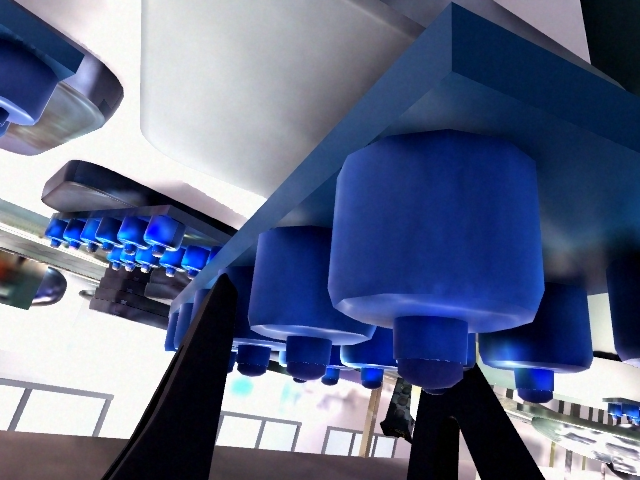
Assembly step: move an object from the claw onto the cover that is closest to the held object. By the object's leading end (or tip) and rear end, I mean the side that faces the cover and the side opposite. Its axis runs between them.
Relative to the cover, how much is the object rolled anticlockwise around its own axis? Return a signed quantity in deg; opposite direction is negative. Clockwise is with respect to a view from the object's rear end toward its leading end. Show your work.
Across its leading end, its midline runs from [212, 257] to [427, 299]
Matched to the cover, that would run from [211, 257] to [429, 298]
So it's rolled about 1° clockwise
Answer: -1

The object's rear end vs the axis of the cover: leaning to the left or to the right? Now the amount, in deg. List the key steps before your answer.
Leading end at [330, 280]
20 mm back along its center line: [324, 358]
If it were straight, that would be at [310, 356]
The difference has a component of 13.5 px to the right
At about 4.01 px/mm, that's 13.5 / 4.01 = 3.4 mm
Its rear end leans asin(3.4 / 20) = 10° that way, so its leading end points to the left
Answer: right, 10°

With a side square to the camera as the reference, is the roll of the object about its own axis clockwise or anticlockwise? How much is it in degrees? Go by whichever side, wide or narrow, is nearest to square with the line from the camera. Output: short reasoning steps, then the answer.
Across its leading end, its midline runs from [212, 257] to [427, 299]
Square to the camera, that would run from [213, 270] to [450, 290]
So it's rolled about 25° clockwise
Answer: clockwise, 25°

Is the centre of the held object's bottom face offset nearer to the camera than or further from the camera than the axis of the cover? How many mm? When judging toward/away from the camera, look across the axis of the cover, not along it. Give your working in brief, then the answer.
Leading end at [330, 280], cover at [332, 158]
Gap along the axis ≈ 37.7 mm
Pushed straight on, it lands at [363, 155]
Its miss has a component of 11.1 px nearer to the camera
Scale that way ≈ 1.6 px/mm
Offset = 11.1 / 1.6 = 6.9 mm
Answer: nearer, 6.9 mm

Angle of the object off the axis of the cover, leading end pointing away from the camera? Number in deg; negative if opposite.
2

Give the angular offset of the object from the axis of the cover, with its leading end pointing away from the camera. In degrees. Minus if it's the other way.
2

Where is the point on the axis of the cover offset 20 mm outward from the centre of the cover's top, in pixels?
[315, 218]

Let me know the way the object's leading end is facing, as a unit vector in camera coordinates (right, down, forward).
[0.09, -0.95, 0.31]
